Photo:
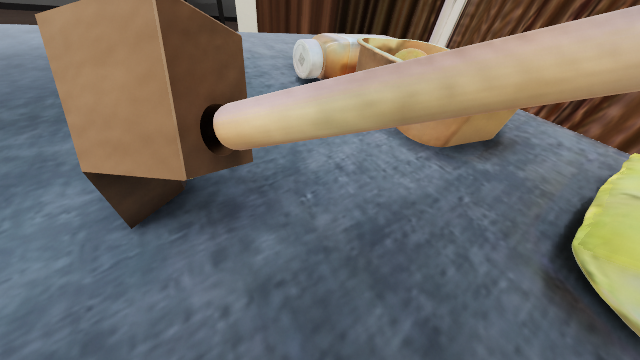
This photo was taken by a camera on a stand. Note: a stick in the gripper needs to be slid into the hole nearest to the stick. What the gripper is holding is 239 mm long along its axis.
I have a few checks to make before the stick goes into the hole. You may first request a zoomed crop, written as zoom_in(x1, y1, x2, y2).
zoom_in(180, 50, 380, 250)
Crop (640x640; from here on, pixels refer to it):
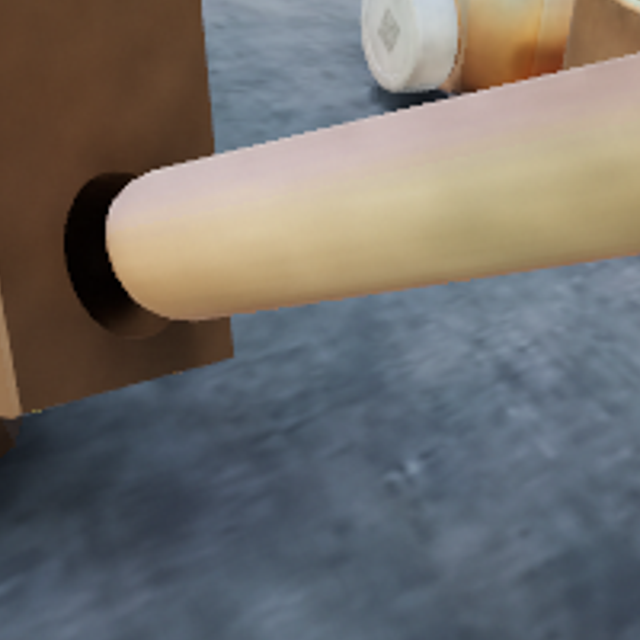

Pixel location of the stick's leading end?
(144, 254)

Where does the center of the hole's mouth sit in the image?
(134, 257)

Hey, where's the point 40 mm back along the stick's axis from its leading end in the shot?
(514, 184)

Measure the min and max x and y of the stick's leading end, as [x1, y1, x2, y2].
[94, 190, 187, 315]

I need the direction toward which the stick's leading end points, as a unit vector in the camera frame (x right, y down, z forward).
[-0.94, 0.07, 0.32]

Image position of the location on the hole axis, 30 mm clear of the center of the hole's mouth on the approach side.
(396, 256)

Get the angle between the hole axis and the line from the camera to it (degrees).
47.8°

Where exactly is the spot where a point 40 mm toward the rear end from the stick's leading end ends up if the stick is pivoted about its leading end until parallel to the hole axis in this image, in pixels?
(517, 252)

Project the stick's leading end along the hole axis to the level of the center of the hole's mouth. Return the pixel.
(134, 254)

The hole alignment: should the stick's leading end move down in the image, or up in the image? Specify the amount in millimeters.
Down, 0.3 mm

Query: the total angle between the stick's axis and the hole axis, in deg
8.2°
